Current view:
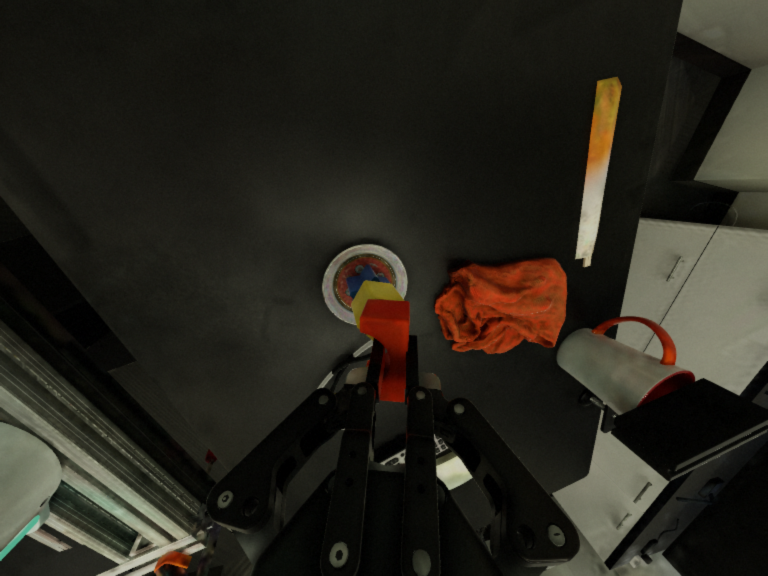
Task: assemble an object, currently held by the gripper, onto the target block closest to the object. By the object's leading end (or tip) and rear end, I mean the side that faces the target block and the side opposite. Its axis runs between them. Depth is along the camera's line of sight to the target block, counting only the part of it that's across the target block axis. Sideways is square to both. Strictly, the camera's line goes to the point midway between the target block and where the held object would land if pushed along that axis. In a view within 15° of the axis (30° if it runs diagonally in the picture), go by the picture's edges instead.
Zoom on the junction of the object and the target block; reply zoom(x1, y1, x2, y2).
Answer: zoom(320, 270, 450, 400)
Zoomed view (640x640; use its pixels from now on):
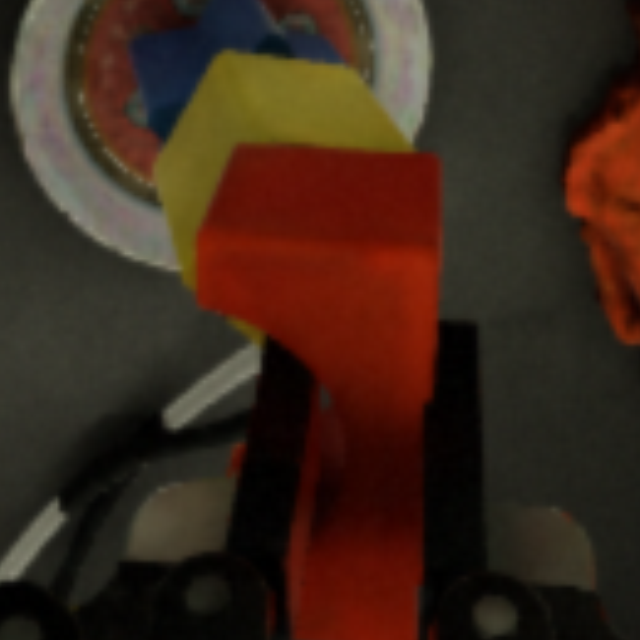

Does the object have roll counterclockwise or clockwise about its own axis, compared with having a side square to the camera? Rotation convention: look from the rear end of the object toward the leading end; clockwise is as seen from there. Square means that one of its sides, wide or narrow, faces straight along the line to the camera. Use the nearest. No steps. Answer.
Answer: Counterclockwise

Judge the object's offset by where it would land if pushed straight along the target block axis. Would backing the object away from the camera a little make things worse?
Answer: Yes

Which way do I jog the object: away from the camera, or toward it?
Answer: toward

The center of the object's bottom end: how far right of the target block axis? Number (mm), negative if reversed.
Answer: -4

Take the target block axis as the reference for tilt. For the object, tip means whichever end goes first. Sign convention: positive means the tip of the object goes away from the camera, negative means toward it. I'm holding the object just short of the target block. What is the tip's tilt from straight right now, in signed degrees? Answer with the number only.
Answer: 10
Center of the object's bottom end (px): (331, 334)
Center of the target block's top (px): (318, 253)
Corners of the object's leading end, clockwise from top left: (232, 139), (441, 150), (421, 510), (234, 495)
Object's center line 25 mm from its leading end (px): (315, 435)
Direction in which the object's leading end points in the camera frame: [0.10, -0.34, 0.94]
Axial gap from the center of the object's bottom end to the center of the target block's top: 9 mm
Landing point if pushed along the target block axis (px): (316, 303)
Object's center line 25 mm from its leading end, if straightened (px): (380, 438)
